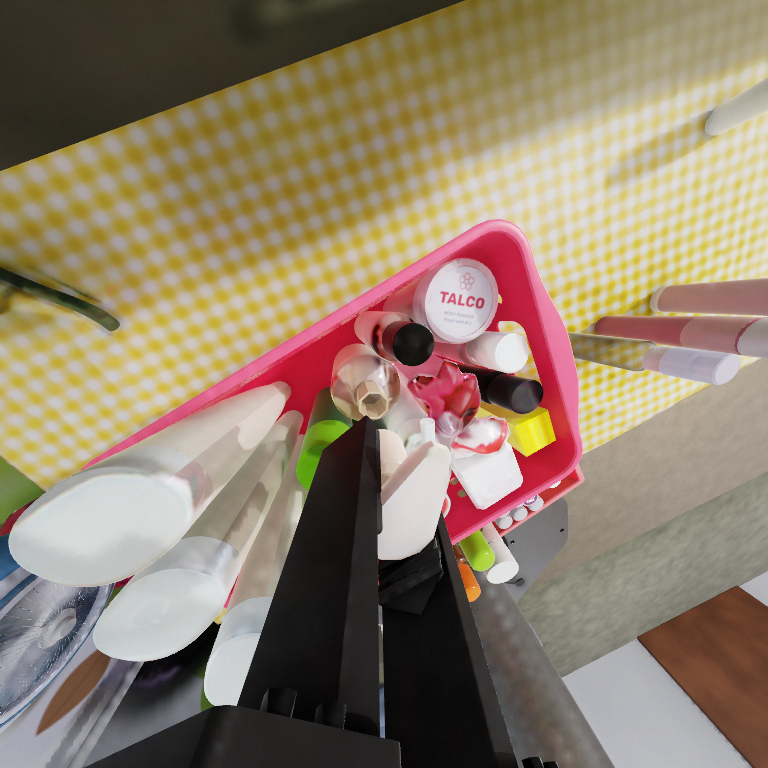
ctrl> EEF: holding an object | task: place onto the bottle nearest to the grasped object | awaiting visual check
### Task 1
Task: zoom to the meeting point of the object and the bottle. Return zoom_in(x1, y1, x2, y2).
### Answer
zoom_in(260, 380, 480, 600)
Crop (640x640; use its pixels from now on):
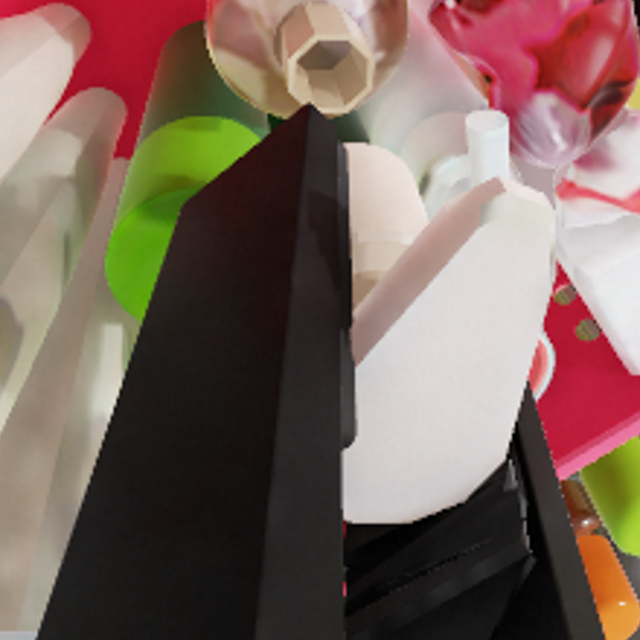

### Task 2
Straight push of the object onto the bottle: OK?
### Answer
No. Tilt the object's rear end 4 degrees right and 3 degrees to the near side, pivoting on its leading end. Shift the object 4.2 mm right and 9.2 mm to the near side. Then slide it straight on.
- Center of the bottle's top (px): (332, 73)
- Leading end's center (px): (350, 200)
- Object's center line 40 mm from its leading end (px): (384, 408)
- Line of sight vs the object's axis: 38 degrees
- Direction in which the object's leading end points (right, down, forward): [-0.12, -0.38, 0.92]
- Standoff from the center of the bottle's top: 33.1 mm
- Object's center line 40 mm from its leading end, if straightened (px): (404, 387)
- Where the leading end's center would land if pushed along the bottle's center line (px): (325, 115)
